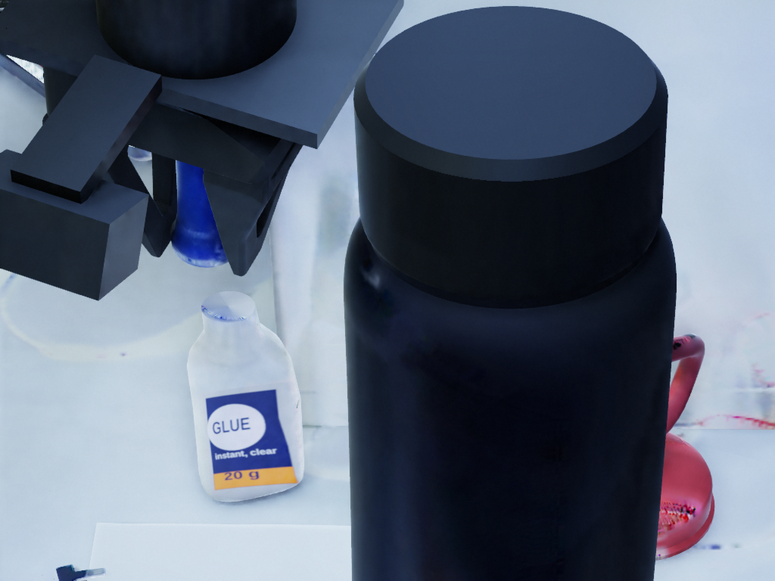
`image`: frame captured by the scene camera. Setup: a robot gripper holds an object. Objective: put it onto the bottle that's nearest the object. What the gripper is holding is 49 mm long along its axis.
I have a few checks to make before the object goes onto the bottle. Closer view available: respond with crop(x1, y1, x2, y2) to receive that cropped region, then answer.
crop(50, 90, 300, 340)
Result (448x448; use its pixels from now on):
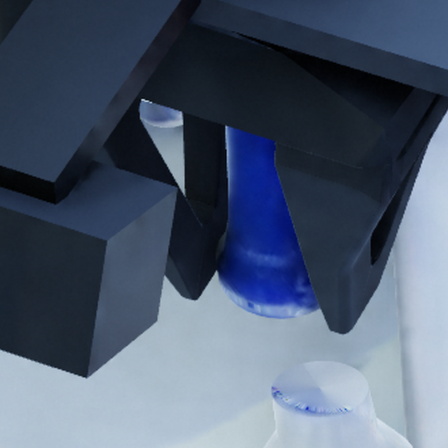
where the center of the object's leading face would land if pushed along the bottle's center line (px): (289, 366)
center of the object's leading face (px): (281, 276)
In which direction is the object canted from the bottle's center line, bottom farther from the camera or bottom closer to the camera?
farther
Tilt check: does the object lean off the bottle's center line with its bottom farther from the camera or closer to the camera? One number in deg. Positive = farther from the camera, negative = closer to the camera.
10.5
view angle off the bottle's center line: 52.9 degrees
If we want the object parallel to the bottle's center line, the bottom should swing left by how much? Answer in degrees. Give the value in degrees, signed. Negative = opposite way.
1.8
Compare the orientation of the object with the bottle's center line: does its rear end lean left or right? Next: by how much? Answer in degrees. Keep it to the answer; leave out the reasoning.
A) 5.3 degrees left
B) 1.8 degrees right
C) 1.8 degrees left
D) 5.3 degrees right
C
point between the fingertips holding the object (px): (279, 292)
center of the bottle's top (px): (320, 388)
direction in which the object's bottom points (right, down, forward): [0.03, 0.67, 0.74]
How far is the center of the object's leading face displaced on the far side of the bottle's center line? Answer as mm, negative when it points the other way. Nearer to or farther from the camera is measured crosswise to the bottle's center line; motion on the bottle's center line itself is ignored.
7.5
